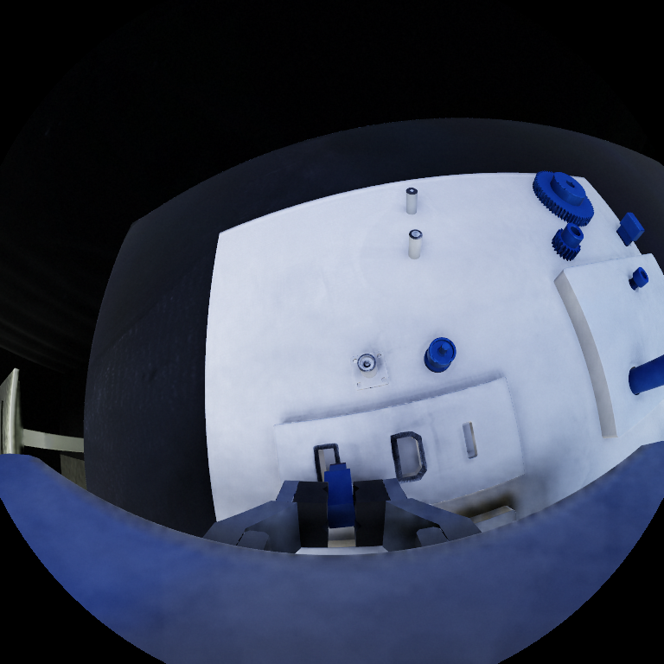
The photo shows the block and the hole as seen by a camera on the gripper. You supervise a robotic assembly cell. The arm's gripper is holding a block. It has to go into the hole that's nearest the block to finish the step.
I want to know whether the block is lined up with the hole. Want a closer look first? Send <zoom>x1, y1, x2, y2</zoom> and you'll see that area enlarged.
<zoom>270, 430, 390, 550</zoom>
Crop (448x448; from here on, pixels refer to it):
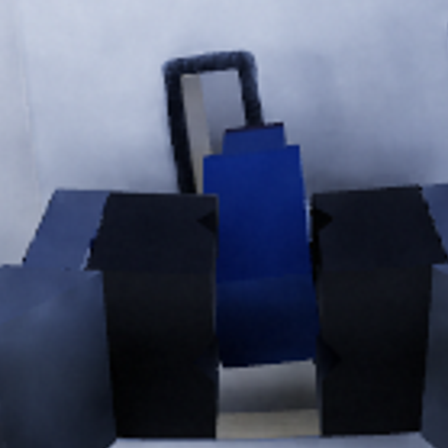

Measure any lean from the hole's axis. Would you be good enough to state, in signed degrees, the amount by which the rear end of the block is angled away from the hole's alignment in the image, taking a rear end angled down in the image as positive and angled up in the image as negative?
+14°

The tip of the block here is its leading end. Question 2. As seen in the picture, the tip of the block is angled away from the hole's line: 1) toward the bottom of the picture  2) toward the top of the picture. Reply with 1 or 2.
2

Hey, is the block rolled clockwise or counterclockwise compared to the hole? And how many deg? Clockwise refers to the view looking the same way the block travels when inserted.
2 degrees clockwise

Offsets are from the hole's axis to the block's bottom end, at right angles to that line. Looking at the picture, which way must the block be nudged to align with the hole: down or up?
Up

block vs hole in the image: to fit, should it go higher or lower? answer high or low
high

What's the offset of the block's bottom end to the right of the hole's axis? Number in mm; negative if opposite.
7.8

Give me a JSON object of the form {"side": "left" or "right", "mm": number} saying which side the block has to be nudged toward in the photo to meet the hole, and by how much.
{"side": "left", "mm": 7.8}

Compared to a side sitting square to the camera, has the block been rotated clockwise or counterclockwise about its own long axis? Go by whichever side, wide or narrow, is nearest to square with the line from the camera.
counterclockwise

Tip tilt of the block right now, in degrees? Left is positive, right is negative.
+11°

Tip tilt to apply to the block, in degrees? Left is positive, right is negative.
-11°

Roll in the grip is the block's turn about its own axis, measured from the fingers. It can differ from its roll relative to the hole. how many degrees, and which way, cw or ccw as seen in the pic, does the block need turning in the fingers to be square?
7° cw

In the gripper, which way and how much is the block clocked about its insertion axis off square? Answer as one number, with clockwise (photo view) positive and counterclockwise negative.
-7°
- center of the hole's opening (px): (219, 146)
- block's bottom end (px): (265, 197)
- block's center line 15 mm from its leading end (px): (266, 261)
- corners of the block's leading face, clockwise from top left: (224, 129), (283, 121), (304, 261), (247, 268)
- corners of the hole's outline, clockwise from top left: (178, 74), (238, 67), (260, 217), (199, 222)
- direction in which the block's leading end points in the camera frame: [0.03, 0.14, 0.99]
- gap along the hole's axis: 10.8 mm
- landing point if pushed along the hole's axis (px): (281, 179)
